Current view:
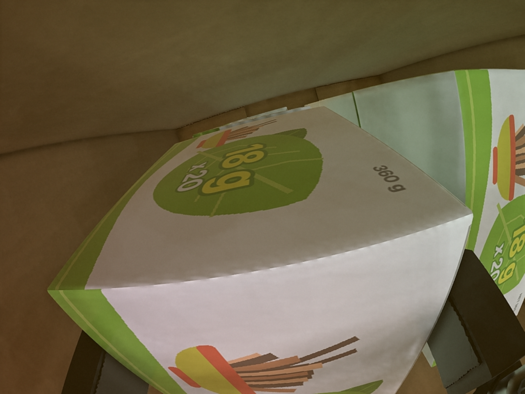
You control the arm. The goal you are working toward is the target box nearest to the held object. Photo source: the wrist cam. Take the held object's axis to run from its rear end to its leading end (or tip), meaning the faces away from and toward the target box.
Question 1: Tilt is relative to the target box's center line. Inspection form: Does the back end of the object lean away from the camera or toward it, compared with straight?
The back end leans 10° away from the camera.
